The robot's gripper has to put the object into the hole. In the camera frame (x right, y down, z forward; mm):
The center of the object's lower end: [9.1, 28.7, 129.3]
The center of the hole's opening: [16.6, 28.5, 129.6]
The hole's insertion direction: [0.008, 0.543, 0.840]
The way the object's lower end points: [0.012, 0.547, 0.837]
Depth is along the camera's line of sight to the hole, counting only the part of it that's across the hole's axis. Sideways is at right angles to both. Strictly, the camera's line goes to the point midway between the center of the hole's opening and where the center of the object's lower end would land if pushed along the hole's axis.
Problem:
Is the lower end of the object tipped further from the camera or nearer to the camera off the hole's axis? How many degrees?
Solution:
0°
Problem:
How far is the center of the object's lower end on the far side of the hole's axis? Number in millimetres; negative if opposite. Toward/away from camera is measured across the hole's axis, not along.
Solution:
-2
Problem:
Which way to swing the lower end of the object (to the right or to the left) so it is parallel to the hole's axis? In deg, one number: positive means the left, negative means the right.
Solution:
0
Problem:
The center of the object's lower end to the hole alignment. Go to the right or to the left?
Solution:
Right
